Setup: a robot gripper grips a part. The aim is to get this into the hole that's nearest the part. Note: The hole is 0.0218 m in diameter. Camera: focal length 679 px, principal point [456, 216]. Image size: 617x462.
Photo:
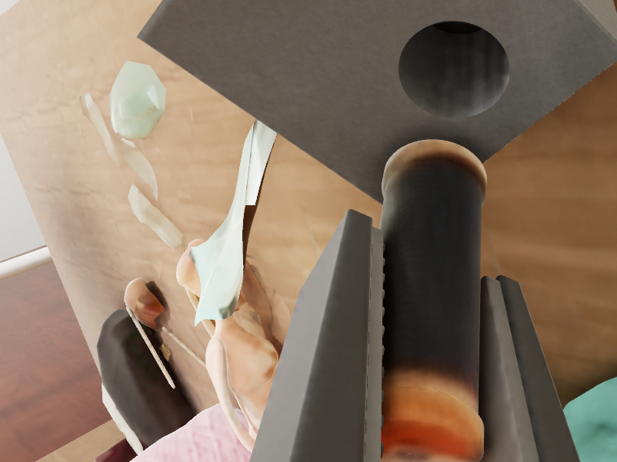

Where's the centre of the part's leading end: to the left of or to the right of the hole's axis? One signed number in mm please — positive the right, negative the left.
-2.1
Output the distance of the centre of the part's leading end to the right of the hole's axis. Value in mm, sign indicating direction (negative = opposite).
-2.1
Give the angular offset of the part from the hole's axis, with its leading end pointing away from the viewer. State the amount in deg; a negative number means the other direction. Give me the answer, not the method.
-1
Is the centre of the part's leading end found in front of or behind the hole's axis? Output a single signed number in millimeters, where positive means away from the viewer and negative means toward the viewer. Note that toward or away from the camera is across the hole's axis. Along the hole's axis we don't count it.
18.0
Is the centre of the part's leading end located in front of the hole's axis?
No
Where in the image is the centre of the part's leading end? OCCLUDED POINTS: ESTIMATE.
[435, 178]
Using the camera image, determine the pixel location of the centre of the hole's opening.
[454, 72]
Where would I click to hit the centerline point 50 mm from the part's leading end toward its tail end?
[414, 399]
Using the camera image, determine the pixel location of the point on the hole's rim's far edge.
[450, 118]
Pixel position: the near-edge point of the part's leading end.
[438, 137]
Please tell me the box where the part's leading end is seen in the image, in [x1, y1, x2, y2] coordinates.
[384, 137, 486, 215]
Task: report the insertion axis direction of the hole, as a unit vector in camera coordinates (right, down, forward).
[0.03, -0.69, 0.72]
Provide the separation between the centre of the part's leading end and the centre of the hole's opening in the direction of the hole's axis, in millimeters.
11.1 mm
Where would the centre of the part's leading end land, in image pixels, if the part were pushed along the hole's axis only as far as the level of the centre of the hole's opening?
[438, 144]
